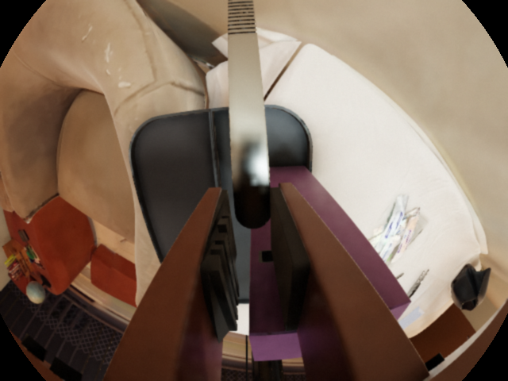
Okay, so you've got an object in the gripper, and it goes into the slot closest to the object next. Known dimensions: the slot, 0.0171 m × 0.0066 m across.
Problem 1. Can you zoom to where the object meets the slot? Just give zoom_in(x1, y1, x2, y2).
zoom_in(140, 100, 350, 310)
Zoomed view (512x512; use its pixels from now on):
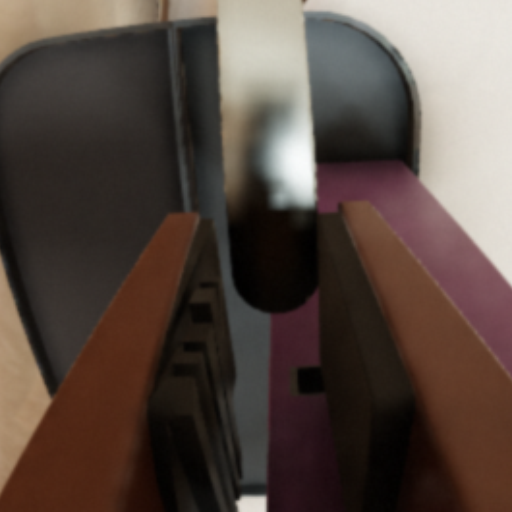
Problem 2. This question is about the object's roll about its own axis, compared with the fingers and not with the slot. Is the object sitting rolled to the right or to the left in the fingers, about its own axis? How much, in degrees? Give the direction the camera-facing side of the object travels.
0 degrees
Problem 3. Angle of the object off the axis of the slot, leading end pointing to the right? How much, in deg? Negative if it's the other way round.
1
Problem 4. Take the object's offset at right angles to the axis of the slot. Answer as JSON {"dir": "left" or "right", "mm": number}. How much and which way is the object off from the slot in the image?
{"dir": "left", "mm": 11}
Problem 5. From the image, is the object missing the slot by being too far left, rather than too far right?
Yes
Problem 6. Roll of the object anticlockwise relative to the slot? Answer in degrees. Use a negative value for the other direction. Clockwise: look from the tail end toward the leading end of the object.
2
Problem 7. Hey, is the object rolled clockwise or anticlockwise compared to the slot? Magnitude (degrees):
Anticlockwise, 2 degrees
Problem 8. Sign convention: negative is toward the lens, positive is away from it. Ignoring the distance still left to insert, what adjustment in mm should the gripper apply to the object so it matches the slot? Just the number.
1
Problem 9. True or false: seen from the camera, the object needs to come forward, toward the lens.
False
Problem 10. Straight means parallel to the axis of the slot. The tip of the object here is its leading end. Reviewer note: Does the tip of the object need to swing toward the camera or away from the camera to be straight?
The tip needs to swing 12° away from the camera.
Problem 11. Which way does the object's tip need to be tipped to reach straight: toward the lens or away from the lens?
Away from the lens, by 12°.
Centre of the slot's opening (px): (350, 377)
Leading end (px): (278, 310)
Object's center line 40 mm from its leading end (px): (261, 28)
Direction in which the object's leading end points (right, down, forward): [0.06, 0.98, 0.18]
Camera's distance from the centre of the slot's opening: 7.8 cm
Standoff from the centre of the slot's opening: 14 mm
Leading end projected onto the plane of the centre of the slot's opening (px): (283, 381)
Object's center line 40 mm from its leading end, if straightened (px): (258, 19)
